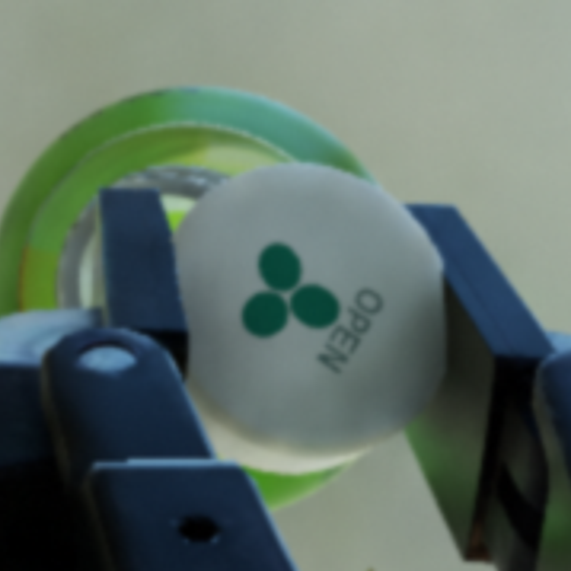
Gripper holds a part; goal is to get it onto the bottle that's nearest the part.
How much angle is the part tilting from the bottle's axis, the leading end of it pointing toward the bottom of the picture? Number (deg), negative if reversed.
9.8

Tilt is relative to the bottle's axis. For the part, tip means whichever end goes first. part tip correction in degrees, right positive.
10.5

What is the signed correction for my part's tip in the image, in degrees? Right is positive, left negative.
10.5°

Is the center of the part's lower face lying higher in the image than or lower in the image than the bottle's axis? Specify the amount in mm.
6.0 mm lower

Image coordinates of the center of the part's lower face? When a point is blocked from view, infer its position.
[277, 334]

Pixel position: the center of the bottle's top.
[165, 282]

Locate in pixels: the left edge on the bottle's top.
[60, 283]

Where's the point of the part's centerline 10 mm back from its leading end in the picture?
[293, 316]

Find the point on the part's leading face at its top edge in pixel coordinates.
[267, 202]

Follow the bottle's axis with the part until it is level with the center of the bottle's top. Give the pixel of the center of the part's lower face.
[278, 334]

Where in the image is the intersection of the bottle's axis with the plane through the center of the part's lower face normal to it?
[160, 280]

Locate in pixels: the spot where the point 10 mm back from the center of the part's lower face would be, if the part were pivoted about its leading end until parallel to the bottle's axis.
[276, 333]
